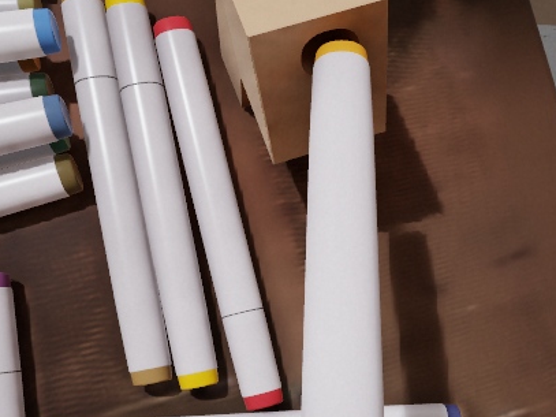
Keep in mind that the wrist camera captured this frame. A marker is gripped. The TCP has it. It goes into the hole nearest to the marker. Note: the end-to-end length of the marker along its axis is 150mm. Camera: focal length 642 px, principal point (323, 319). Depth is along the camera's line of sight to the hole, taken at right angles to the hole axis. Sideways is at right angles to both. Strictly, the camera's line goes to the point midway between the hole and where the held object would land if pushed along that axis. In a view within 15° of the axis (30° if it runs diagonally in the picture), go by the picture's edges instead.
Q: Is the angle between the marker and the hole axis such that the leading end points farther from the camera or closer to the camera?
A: Farther
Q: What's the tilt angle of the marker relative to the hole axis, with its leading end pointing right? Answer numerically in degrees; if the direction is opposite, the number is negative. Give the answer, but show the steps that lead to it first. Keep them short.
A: Leading end at (341, 58)
50 mm back along its center line: (341, 200)
If it were straight, that would be at (408, 194)
The difference has a component of 62.7 px left
At about 4.29 px/mm, that's 62.7 / 4.29 = 14.6 mm
Its rear end leans asin(14.6 / 50) = 17° that way, so its leading end points right
Final answer: 17
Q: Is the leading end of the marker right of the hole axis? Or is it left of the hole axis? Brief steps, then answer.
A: Leading end at (341, 58), hole at (330, 53)
Gap along the axis ≈ 2.8 mm
Pushed straight in, it lands at (338, 51)
Its miss has a component of 7.7 px right
Scale that way ≈ 3.72 px/mm
Offset = 7.7 / 3.72 = 2.1 mm
Final answer: Right
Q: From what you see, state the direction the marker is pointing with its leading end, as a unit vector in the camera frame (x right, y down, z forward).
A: [0.01, -0.87, 0.49]
